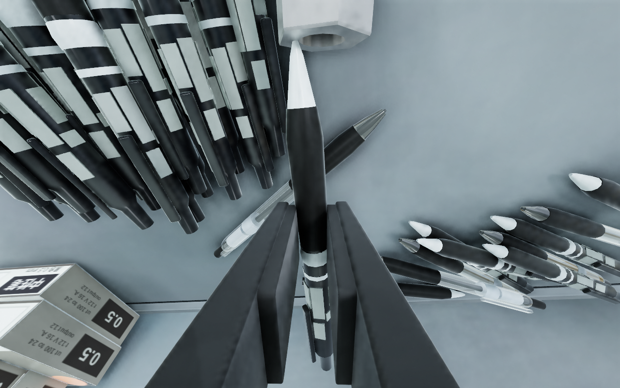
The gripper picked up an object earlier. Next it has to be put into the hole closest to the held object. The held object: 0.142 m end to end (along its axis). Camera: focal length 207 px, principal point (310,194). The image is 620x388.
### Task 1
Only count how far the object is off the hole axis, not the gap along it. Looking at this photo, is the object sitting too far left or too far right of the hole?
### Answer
It's sitting too far left.
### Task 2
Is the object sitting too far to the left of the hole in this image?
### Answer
Yes
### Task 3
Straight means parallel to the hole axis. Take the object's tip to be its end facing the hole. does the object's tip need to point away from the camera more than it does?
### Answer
yes
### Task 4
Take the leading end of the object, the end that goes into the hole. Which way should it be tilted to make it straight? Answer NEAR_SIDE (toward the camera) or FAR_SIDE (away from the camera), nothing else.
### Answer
FAR_SIDE
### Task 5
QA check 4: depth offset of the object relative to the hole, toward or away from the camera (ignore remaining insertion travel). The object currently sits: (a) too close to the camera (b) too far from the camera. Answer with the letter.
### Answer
a
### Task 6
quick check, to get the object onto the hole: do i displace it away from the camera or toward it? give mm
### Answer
away from the camera, 2.7 mm
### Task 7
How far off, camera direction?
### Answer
2.7 mm too close to the camera.
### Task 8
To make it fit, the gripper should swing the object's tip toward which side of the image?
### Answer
Right
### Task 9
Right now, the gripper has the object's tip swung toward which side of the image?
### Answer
Left
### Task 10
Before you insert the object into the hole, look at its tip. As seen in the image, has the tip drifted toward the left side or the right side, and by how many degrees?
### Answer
The left side, 4 degrees
